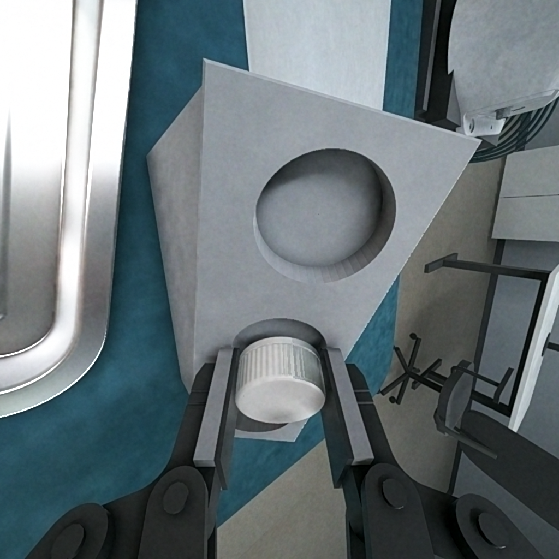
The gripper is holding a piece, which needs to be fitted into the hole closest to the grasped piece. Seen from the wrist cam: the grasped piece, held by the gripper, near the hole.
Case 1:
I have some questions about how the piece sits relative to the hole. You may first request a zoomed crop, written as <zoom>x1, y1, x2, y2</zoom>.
<zoom>170, 300, 360, 490</zoom>
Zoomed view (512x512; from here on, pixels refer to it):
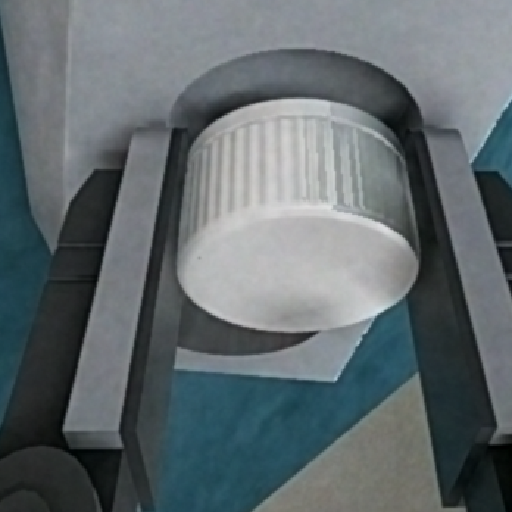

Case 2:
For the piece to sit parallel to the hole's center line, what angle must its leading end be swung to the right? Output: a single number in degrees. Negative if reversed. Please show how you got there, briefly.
Leading end at (295, 169)
10 mm back along its center line: (297, 233)
If it were straight, that would be at (297, 233)
The difference has a component of 0.6 px to the right
At about 7.28 px/mm, that's 0.6 / 7.28 = 0.1 mm
Its back end leans asin(0.1 / 10) = 1° that way, so its leading end points to the left
Answer: 1

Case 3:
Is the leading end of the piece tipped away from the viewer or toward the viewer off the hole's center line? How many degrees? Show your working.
If it were straight, the piece would be seen about 55° from end-on
It's seen about 55° from end-on
Its back end leans 55 - 55 = 0°
Answer: 0°

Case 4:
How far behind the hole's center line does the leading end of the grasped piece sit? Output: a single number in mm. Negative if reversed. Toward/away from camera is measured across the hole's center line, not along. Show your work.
Leading end at (295, 169), hole at (295, 140)
Gap along the axis ≈ 2.8 mm
Pushed straight in, it lands at (295, 154)
Its miss has a component of 13.8 px away from the viewer
Scale that way ≈ 4.13 px/mm
Offset = 13.8 / 4.13 = 3.3 mm
Answer: 3.3

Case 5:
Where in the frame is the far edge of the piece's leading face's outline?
(296, 229)

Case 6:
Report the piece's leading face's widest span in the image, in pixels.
218 px

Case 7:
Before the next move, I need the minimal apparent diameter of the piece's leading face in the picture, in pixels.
132 px

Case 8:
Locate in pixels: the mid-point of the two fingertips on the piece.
(296, 204)

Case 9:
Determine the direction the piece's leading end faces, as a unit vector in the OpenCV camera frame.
[-0.02, -0.59, 0.81]

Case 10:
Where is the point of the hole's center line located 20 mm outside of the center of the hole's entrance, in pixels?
(297, 272)
